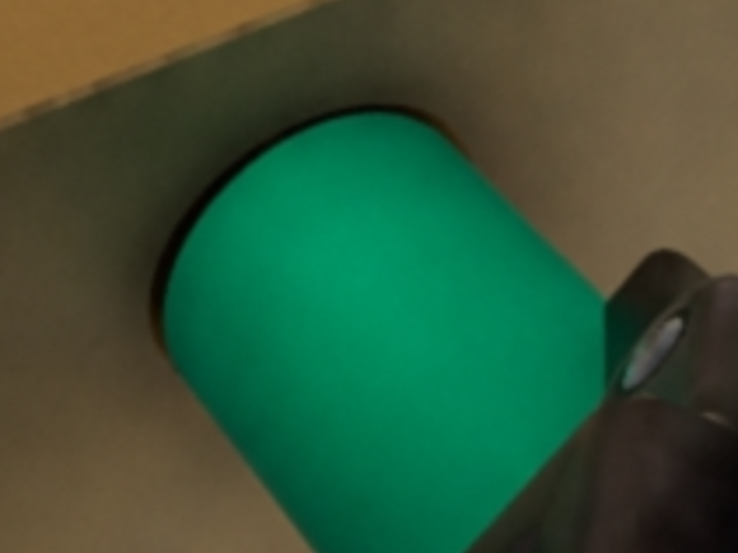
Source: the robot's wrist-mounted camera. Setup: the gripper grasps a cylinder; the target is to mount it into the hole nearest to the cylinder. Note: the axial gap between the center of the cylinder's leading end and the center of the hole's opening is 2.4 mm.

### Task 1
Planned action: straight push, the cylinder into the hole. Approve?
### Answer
Not yet. Swing the cylinder's tail end 4.0° left, pivoting on its leading end. Move the cylinder 2.2 mm away from the camera. Then guide it straight in.
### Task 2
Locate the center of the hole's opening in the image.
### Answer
(318, 254)
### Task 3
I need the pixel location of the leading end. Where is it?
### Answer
(318, 261)
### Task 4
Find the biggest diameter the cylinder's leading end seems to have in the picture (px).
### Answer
355
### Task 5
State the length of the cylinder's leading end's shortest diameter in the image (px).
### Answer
231
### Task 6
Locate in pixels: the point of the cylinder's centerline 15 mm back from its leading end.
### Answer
(415, 368)
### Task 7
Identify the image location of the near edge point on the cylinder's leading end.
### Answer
(242, 162)
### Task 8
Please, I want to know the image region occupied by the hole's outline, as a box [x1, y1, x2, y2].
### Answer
[148, 103, 474, 392]
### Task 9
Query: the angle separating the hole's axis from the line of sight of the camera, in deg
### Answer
51.2
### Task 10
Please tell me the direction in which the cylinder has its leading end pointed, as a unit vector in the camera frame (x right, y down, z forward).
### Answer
[-0.59, -0.56, 0.58]
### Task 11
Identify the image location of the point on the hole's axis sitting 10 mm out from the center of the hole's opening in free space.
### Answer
(375, 329)
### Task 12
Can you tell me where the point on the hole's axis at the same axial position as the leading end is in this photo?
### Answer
(331, 271)
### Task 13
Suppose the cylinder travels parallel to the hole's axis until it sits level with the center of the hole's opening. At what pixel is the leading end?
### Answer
(305, 244)
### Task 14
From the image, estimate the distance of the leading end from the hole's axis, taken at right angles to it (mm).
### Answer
2.2
